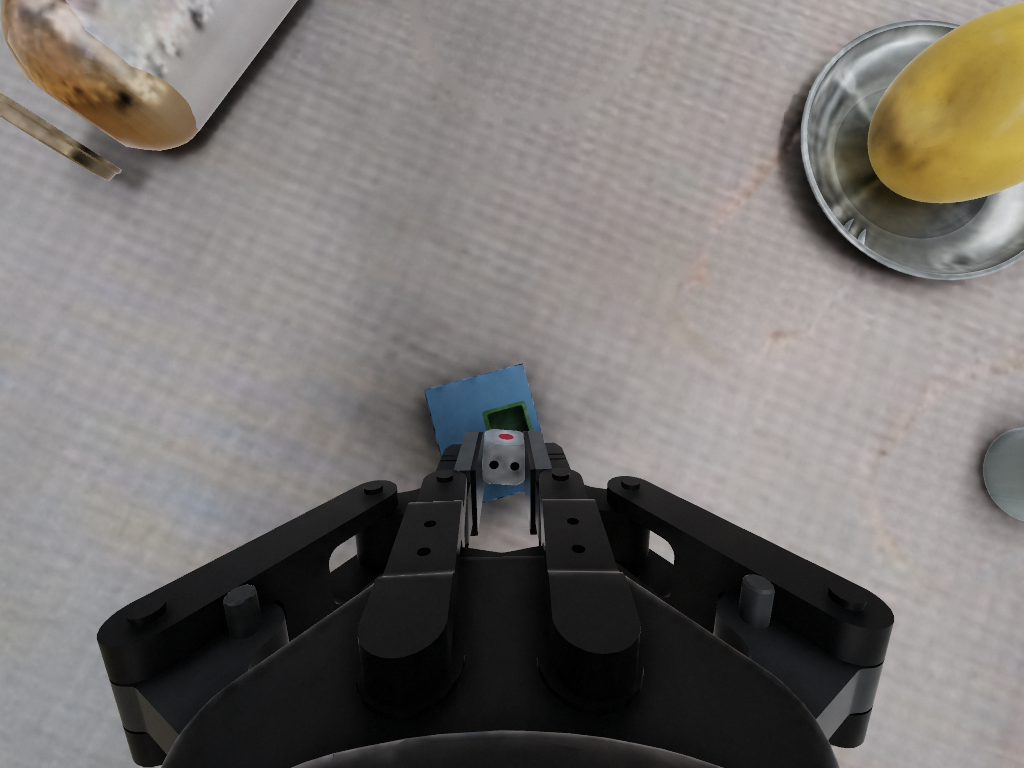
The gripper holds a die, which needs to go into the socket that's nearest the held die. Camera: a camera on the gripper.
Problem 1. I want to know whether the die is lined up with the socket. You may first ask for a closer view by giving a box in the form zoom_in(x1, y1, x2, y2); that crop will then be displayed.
zoom_in(420, 370, 560, 510)
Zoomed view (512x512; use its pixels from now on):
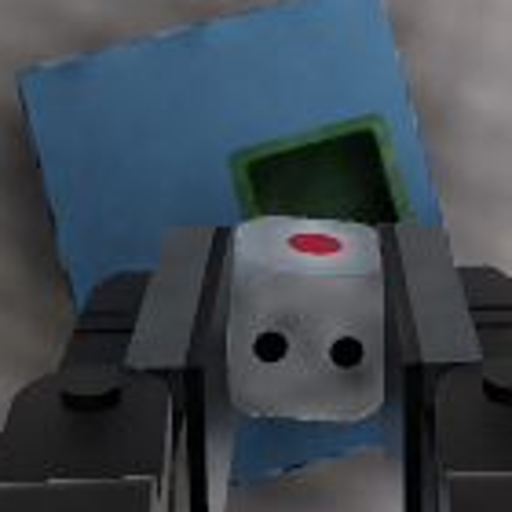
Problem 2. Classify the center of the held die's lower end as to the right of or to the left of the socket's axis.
Left
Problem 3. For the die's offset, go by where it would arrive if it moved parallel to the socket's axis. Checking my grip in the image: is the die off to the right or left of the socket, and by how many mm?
Left, 2.3 mm
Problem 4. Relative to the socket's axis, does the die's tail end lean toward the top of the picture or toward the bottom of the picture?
Down
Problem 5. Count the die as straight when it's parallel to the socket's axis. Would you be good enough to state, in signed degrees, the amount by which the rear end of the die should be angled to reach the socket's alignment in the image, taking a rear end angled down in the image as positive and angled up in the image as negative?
-20°
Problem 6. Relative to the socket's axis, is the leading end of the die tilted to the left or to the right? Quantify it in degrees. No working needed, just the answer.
Left, 1°
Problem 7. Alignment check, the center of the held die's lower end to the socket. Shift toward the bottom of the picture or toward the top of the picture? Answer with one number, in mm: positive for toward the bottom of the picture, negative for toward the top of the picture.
-7.7
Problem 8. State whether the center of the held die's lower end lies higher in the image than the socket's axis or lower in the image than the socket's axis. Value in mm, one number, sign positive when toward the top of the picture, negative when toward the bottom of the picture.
-7.7
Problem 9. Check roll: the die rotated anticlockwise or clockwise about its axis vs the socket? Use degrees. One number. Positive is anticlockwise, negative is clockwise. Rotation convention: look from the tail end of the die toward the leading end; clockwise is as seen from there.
-20
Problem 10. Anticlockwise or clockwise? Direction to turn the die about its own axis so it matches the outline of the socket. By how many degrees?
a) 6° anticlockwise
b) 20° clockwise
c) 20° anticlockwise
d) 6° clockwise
c
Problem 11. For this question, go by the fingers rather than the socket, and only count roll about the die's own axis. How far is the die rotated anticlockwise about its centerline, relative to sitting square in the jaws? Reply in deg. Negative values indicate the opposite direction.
-6
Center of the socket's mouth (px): (325, 210)
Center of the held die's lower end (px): (306, 285)
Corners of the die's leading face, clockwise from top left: (238, 210), (388, 222), (373, 358), (226, 347)
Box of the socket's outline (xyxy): [241, 126, 410, 296]
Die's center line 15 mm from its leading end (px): (308, 348)
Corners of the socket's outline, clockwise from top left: (241, 162), (373, 126), (410, 259), (277, 296)
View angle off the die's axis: 24°
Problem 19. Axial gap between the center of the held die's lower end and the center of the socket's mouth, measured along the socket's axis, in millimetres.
Unclear from nearly end-on: probably 11 to 31 mm. A look from the side would settle it.
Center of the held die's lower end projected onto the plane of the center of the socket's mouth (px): (307, 273)
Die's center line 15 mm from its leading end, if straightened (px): (306, 296)
